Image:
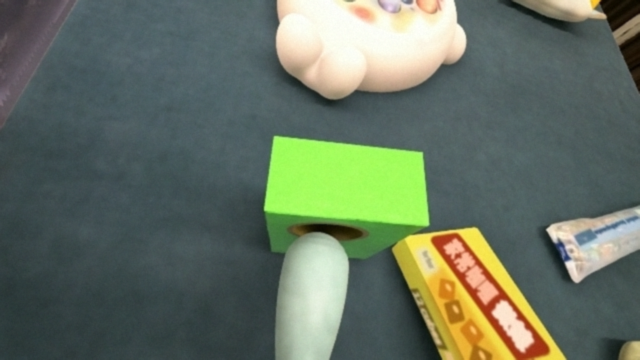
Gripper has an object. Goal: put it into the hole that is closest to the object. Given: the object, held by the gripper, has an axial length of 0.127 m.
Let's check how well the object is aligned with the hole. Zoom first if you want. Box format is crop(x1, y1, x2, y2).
crop(190, 170, 380, 360)
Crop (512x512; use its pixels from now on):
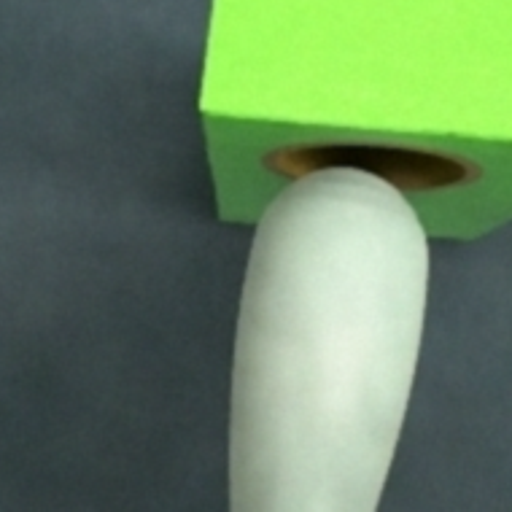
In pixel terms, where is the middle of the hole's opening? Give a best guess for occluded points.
(371, 169)
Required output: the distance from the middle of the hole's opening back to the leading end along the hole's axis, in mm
0.7
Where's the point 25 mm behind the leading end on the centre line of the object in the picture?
(332, 306)
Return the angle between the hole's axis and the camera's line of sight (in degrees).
77
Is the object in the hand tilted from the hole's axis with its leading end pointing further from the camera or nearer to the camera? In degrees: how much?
8° further
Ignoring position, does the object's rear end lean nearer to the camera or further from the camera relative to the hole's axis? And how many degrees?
8° nearer
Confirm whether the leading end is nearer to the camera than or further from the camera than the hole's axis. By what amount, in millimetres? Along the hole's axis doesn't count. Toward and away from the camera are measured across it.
Hard to tell from this view: probably between 3.0 mm nearer and 7.0 mm further. I'd look again from closer, or from another side.
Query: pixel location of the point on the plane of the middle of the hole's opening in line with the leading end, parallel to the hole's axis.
(353, 168)
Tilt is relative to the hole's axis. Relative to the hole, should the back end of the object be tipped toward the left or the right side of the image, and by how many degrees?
Toward the right side, 5 degrees
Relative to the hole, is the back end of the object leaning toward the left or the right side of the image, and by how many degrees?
Toward the left side, 5 degrees
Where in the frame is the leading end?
(353, 172)
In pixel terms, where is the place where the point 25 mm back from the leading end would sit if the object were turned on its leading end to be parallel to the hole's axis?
(345, 310)
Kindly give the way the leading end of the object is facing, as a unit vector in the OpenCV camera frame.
[0.15, -0.85, 0.51]
